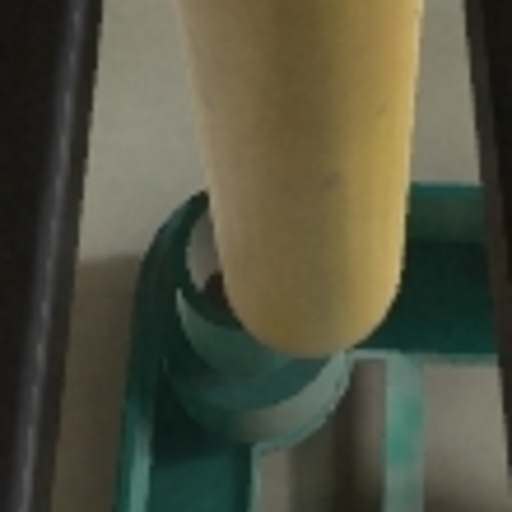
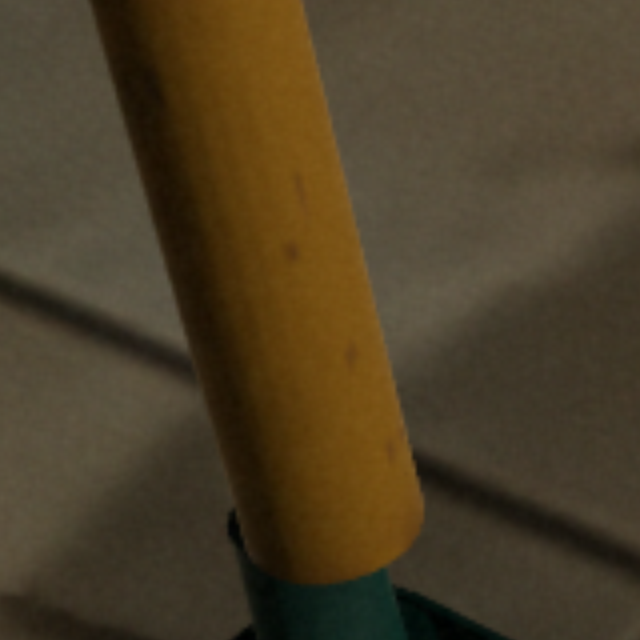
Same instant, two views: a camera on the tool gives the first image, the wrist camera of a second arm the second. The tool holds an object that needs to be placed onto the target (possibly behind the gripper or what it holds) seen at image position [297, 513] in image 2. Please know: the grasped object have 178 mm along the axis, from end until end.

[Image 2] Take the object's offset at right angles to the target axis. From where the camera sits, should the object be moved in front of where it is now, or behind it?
behind
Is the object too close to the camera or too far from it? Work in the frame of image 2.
Too close
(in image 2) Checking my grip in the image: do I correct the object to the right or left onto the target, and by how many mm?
Left, 3.6 mm
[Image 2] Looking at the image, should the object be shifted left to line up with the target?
Yes
